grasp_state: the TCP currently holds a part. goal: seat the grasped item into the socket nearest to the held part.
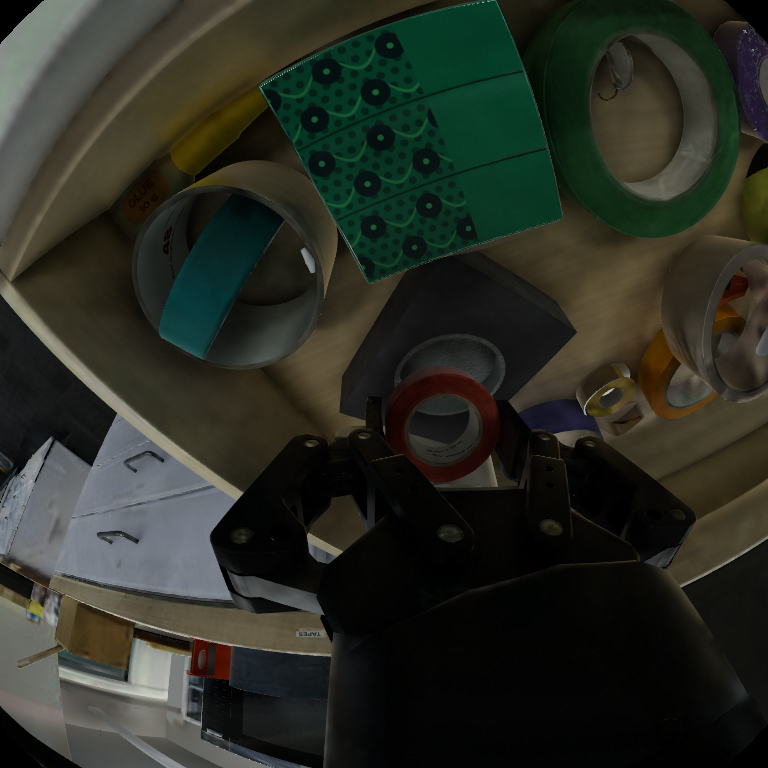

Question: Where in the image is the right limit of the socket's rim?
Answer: (501, 369)

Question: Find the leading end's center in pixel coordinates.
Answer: (438, 417)

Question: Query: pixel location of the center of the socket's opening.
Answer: (450, 379)

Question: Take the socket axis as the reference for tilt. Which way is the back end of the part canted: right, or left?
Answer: It's canted right.

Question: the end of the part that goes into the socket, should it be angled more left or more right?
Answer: right

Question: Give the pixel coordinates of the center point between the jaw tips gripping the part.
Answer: (438, 413)

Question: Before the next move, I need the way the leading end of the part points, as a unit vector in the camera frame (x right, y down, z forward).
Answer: [0.00, -0.25, 0.97]

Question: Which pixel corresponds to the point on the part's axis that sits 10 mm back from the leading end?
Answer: (441, 424)

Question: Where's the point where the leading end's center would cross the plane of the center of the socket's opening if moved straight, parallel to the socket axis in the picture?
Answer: (433, 390)

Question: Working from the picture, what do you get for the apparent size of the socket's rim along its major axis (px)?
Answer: 103

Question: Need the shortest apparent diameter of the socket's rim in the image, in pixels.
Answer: 73

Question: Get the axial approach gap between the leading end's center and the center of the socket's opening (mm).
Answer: 19

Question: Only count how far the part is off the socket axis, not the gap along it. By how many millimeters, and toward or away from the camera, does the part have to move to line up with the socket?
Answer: 6 mm toward the camera.

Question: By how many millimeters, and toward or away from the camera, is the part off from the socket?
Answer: 6 mm away from the camera.

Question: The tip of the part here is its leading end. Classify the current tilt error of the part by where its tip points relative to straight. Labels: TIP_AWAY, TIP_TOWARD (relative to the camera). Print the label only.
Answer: TIP_AWAY

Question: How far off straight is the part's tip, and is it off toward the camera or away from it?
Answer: 30°, away from the camera
